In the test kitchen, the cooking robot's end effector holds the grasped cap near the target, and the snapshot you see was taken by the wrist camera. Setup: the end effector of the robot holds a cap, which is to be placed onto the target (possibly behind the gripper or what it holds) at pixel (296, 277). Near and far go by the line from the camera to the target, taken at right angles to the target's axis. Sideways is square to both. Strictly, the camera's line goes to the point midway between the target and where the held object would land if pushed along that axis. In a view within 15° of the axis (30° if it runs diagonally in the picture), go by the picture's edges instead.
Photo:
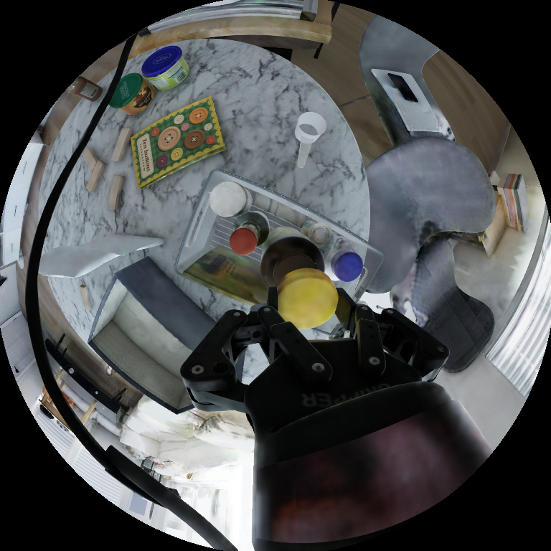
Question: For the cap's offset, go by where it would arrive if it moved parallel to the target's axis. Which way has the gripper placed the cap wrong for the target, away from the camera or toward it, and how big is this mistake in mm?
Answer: Away from the camera, 3.5 mm.
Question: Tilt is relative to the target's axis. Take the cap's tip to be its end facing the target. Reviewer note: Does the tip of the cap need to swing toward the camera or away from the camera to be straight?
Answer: The tip needs to swing 7° away from the camera.
